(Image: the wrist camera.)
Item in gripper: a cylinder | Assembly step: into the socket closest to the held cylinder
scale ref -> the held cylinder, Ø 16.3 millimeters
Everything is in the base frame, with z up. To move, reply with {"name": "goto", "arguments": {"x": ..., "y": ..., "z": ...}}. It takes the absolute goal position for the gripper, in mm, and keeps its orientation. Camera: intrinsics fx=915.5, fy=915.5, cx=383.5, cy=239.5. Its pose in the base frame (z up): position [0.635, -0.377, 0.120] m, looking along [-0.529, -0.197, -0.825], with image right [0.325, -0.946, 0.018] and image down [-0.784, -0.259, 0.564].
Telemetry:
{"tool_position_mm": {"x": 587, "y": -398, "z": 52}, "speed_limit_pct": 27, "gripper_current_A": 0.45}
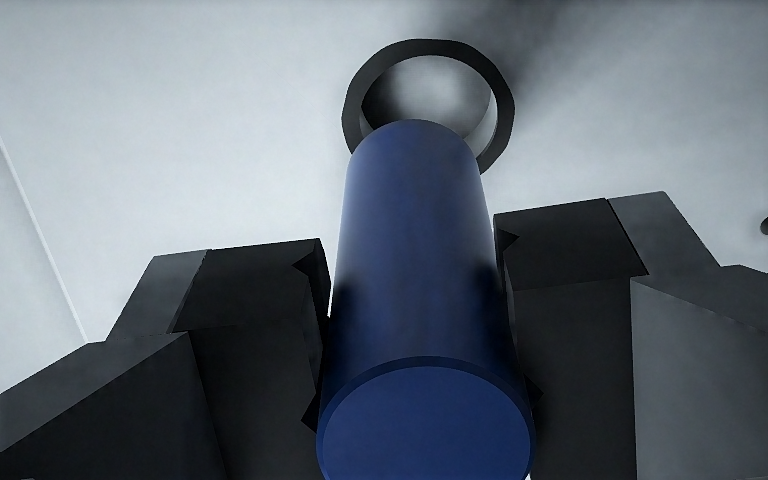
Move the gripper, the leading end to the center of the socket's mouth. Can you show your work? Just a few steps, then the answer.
Now at {"x": 587, "y": -398, "z": 52}
Move by {"x": 4, "y": -1, "z": -9}
x: 587 + 4 = 591
y: -398 - 1 = -399
z: 52 - 9 = 43
Answer: {"name": "goto", "arguments": {"x": 591, "y": -399, "z": 43}}
